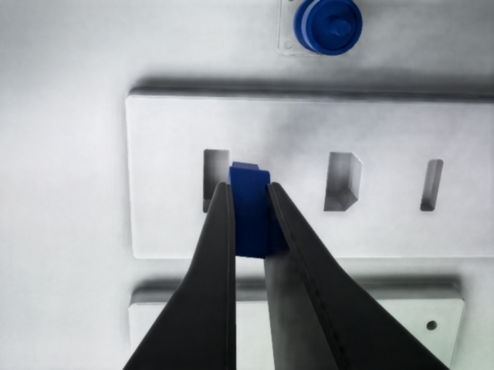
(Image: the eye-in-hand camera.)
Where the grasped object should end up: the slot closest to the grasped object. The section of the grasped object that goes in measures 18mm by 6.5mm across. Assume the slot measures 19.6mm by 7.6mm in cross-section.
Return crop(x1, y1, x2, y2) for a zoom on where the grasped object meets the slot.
crop(140, 120, 290, 270)
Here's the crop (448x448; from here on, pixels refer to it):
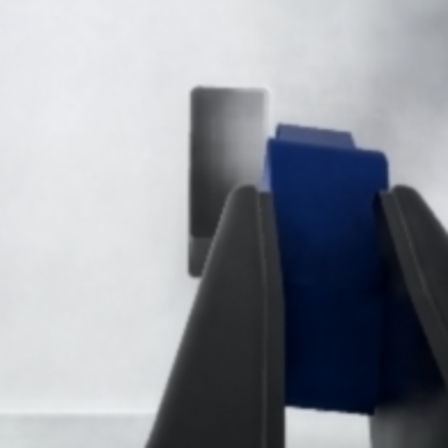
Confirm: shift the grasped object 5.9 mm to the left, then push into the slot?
No. Swing the grasped object's back end 2.3 degrees further from the camera, pivoting on its leading end. Roll it 6.9 degrees anticlockwise, as seen from its back end. Then make that move, and push it straight in.
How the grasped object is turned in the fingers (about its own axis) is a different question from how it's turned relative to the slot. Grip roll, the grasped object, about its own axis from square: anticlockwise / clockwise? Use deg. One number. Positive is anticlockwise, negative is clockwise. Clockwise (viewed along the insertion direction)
-6.7
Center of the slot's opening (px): (228, 184)
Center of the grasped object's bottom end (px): (298, 226)
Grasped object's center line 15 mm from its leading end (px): (311, 290)
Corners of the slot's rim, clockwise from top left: (190, 86), (270, 87), (265, 278), (188, 278)
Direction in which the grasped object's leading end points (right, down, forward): [-0.08, -0.31, 0.95]
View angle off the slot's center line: 20.2 degrees
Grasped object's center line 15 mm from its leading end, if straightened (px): (311, 297)
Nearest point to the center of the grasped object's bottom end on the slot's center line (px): (232, 239)
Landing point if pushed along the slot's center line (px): (289, 172)
